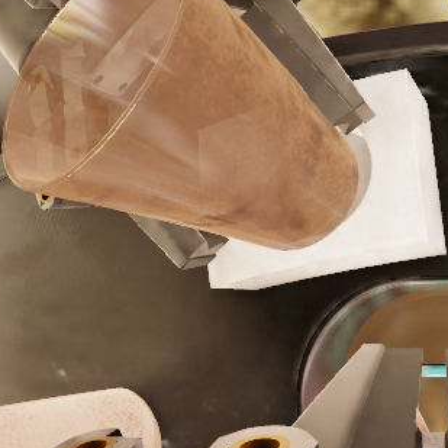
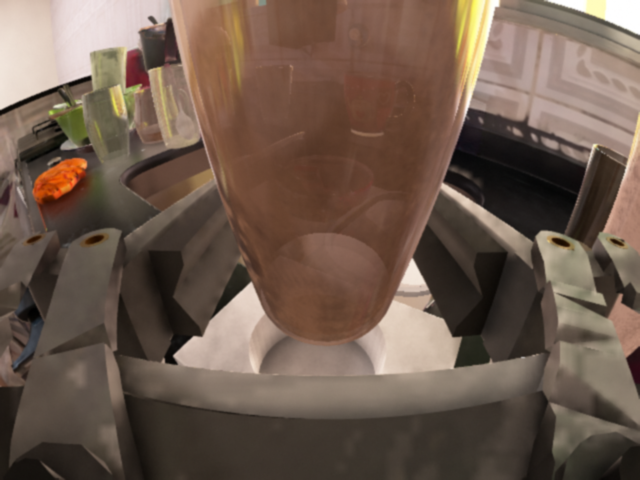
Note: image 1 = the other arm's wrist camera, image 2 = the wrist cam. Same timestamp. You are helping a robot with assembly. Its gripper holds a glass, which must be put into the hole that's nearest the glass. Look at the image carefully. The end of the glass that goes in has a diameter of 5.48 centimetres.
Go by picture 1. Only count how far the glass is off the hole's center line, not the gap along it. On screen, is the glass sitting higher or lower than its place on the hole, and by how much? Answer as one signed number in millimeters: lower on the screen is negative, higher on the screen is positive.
-11.8 mm

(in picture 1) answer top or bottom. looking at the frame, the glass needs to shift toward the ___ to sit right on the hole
top

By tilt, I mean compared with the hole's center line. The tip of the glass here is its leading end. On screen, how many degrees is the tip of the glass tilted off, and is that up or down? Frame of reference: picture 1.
8°, down

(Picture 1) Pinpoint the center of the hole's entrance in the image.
x=308, y=174

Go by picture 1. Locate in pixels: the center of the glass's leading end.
x=300, y=189

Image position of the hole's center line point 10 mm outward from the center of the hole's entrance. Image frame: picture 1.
x=299, y=168

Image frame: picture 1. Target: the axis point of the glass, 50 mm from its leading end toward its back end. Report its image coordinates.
x=225, y=142

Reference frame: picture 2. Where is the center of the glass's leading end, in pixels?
x=325, y=288

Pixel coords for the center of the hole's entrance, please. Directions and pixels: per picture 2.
x=317, y=343

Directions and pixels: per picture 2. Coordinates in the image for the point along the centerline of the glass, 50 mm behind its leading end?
x=328, y=181

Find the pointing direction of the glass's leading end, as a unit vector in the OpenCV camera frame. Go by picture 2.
[0.00, 0.70, 0.72]

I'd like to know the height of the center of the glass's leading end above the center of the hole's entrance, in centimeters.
2.00 cm

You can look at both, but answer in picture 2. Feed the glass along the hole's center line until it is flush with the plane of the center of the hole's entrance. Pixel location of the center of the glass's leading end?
x=324, y=320

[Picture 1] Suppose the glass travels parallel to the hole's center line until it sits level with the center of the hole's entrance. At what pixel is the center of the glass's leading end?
x=320, y=198
